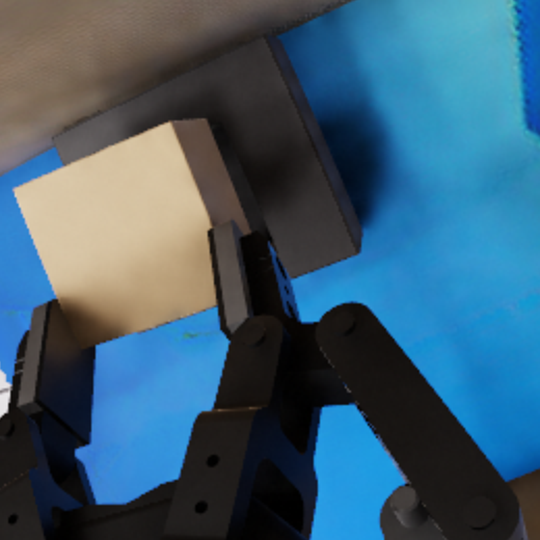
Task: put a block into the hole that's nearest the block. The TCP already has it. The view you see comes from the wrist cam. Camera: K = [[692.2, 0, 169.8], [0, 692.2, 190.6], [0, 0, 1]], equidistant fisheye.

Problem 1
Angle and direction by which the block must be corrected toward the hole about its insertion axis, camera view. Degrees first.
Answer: 2° counterclockwise
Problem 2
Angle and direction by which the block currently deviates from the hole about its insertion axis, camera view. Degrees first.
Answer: 2° clockwise
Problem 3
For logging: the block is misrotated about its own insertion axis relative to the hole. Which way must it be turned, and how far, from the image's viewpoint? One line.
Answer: counterclockwise 2 degrees
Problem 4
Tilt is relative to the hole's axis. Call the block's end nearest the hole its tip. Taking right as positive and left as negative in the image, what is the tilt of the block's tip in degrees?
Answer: -4°
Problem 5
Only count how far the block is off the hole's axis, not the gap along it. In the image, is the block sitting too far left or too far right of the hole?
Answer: Left
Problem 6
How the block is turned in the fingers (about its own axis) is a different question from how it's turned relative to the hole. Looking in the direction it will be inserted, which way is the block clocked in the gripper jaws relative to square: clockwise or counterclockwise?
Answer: Clockwise
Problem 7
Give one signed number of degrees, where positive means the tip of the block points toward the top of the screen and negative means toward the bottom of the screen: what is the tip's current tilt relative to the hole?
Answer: -2
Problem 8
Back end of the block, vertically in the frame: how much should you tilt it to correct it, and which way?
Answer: 2°, down
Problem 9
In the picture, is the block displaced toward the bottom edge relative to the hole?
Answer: No
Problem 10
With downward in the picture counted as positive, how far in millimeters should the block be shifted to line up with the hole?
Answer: +3.3 mm
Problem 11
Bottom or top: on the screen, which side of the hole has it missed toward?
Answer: top
